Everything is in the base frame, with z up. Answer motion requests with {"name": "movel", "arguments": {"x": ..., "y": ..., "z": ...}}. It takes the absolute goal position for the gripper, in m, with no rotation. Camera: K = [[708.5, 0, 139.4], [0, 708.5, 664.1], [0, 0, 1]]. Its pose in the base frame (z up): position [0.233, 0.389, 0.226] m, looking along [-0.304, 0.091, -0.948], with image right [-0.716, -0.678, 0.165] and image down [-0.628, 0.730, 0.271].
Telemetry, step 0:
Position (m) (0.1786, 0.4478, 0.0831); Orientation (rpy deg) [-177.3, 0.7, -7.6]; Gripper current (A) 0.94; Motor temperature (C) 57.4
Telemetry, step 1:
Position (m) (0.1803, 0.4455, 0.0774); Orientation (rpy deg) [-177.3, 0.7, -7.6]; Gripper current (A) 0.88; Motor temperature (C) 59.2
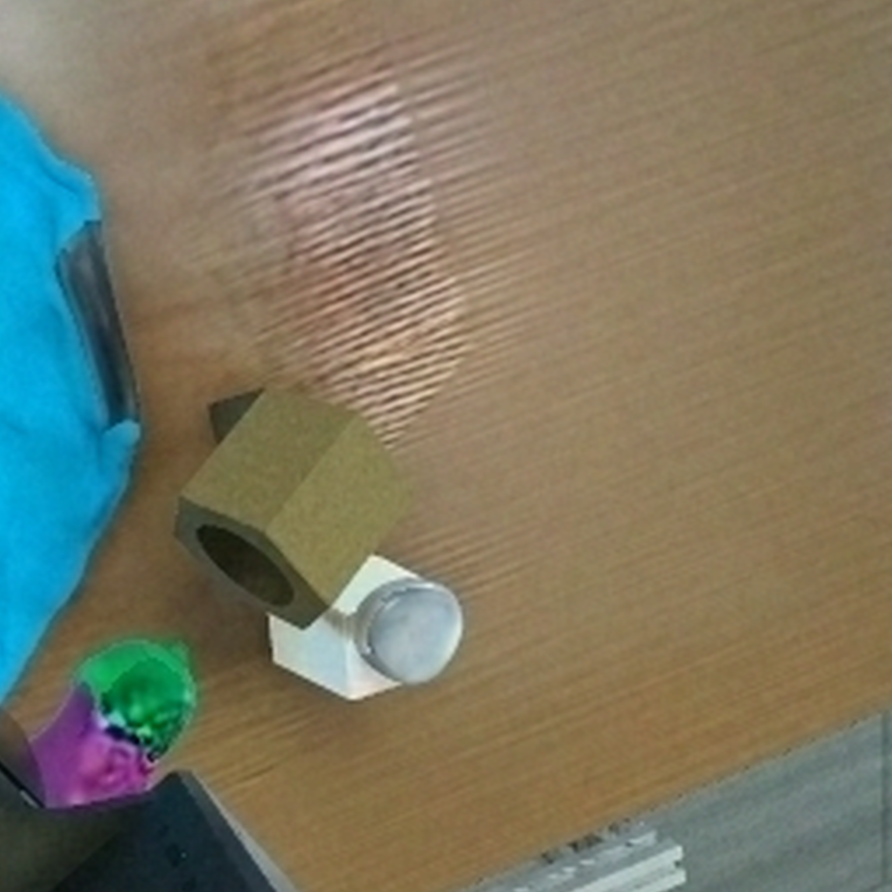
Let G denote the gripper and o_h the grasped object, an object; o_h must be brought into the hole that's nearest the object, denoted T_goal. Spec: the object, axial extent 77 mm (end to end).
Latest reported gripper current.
0.88 A

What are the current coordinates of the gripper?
(0.1803, 0.4455, 0.0774)

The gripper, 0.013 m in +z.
{"name": "movel", "arguments": {"x": 0.1803, "y": 0.4455, "z": 0.0904}}

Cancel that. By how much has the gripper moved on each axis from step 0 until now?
(0.0017, -0.0023, -0.0057)
